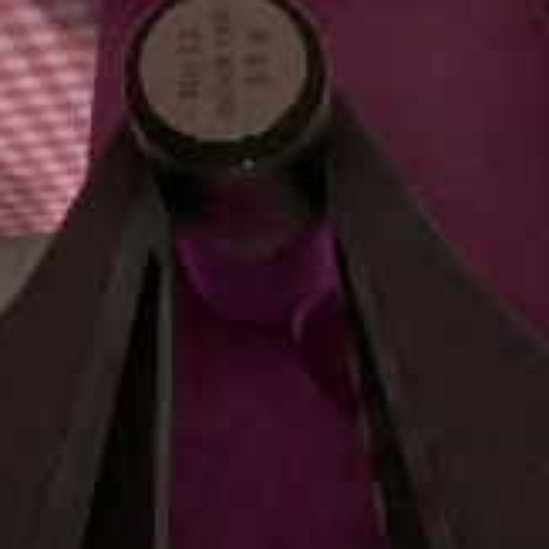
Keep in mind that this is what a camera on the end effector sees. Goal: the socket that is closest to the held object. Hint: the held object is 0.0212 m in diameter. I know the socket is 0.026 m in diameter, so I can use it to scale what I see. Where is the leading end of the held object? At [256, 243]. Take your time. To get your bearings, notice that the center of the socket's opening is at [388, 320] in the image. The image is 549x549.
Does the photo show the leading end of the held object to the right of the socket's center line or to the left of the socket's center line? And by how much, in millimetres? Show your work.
Leading end at [256, 243], socket at [388, 320]
Gap along the axis ≈ 1.9 mm
Pushed straight in, it lands at [257, 247]
Its miss has a component of 133.2 px left
Scale that way ≈ 7.16 px/mm
Offset = 133.2 / 7.16 = 18.6 mm
So: 18.6 mm left

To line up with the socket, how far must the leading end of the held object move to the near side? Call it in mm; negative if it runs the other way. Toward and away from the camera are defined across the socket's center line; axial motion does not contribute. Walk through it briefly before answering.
Leading end at [256, 243], socket at [388, 320]
Gap along the axis ≈ 1.9 mm
Pushed straight in, it lands at [257, 247]
Its miss has a component of 59.1 px to the far side
Scale that way ≈ 7.46 px/mm
Offset = 59.1 / 7.46 = 7.9 mm
So: 7.9

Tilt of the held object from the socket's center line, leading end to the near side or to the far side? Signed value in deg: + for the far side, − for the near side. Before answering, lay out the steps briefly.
If it were straight, the held object would be seen about 17° from end-on
It's seen about 19° from end-on
Its tail end leans 19 - 17 = 2° to the far side, so its leading end points to the near side
So: -2

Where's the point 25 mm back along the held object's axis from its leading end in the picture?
[243, 174]

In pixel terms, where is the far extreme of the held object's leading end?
[261, 172]

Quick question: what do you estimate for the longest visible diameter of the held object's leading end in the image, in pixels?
151

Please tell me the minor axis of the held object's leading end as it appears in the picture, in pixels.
146

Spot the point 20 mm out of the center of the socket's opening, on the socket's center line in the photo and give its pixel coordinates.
[399, 278]

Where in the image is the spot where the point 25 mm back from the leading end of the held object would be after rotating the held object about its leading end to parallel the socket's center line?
[247, 178]

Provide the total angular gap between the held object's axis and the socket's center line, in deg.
2
